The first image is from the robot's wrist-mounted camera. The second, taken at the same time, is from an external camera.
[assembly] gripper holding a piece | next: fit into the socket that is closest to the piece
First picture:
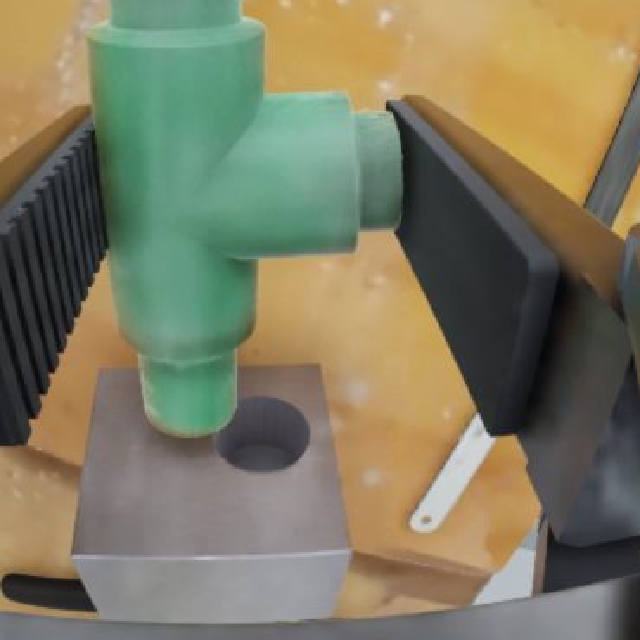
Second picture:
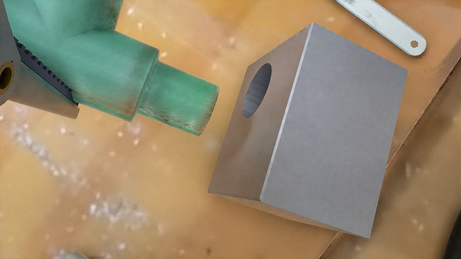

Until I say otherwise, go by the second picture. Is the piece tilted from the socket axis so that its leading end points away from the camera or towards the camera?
Towards
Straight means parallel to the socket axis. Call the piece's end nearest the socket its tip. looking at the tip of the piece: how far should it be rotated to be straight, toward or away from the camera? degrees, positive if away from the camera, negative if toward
+4.0°
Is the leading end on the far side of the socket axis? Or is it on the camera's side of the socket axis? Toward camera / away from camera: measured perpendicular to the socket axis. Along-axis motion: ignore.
Camera's side
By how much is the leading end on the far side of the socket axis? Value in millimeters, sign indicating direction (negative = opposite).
-8.7
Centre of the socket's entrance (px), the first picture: (261, 432)
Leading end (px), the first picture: (190, 405)
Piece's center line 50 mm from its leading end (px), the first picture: (177, 195)
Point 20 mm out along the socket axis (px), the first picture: (263, 376)
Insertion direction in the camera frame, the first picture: [-0.01, 0.79, 0.61]
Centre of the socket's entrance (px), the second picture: (256, 90)
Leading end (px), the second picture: (209, 111)
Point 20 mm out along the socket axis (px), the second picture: (209, 70)
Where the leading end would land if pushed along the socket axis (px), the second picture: (248, 127)
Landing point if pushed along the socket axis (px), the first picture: (194, 449)
